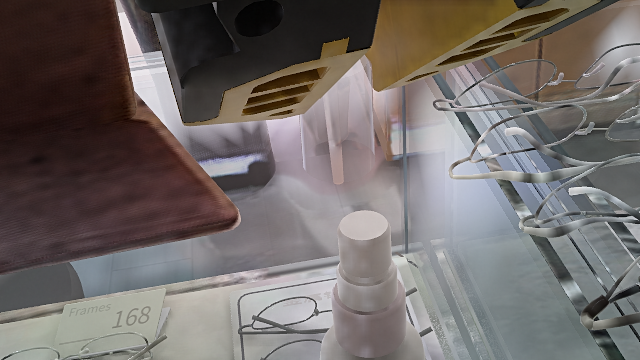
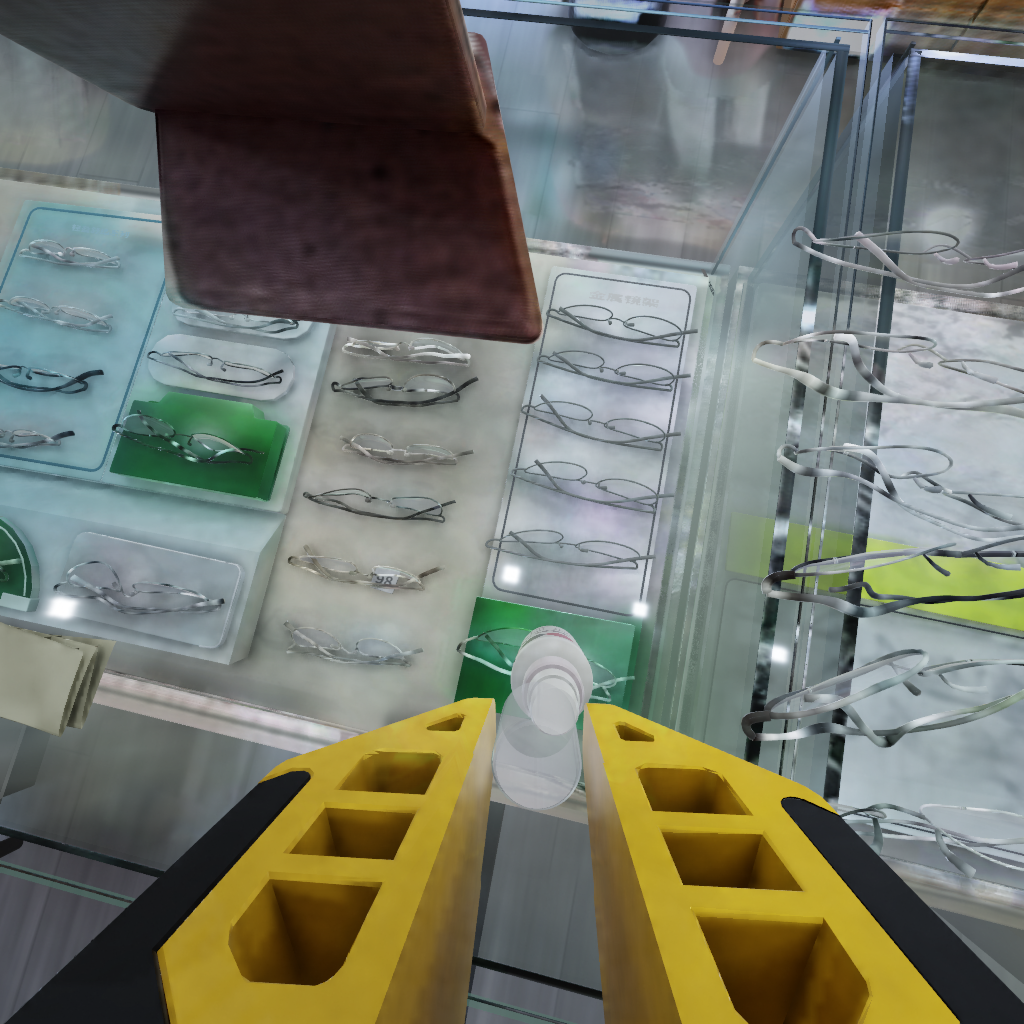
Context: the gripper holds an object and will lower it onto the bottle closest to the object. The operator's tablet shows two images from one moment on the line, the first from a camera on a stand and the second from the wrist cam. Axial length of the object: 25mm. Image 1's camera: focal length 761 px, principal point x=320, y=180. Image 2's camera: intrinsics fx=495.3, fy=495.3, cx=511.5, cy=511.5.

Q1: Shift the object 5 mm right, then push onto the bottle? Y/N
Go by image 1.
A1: No. Tilt the object's rear end 4° farther from the camera, pivoting on its leading end. Then make that move, and slide it straight on.
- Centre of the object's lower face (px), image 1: x=338, y=160
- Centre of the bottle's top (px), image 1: x=363, y=224
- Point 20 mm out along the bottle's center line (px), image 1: x=358, y=153
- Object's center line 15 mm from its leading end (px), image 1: x=335, y=103
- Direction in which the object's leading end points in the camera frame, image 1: [0.06, 0.79, 0.61]
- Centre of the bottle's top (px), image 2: x=554, y=711
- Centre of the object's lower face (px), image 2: x=537, y=719
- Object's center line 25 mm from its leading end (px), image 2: x=536, y=766
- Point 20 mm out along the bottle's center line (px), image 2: x=556, y=733
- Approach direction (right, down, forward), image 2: [0.06, 0.16, 0.99]
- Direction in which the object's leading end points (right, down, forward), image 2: [0.06, 0.09, 0.99]
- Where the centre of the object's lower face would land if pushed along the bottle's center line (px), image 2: x=538, y=701
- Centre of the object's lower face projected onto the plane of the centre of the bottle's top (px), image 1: x=344, y=224
